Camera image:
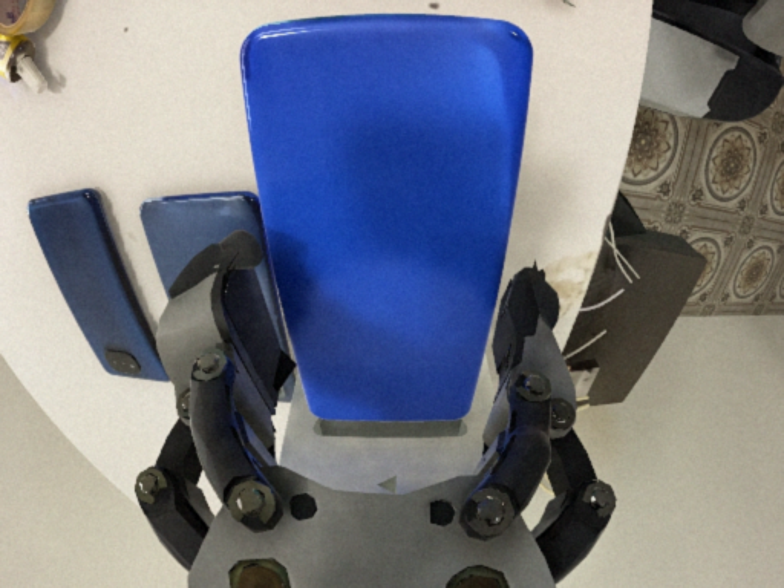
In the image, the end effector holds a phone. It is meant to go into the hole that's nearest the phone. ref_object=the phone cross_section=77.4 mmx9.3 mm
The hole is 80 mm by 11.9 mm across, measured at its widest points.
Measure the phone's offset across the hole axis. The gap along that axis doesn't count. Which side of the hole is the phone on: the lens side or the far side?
the lens side
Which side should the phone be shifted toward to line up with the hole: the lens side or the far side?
the far side
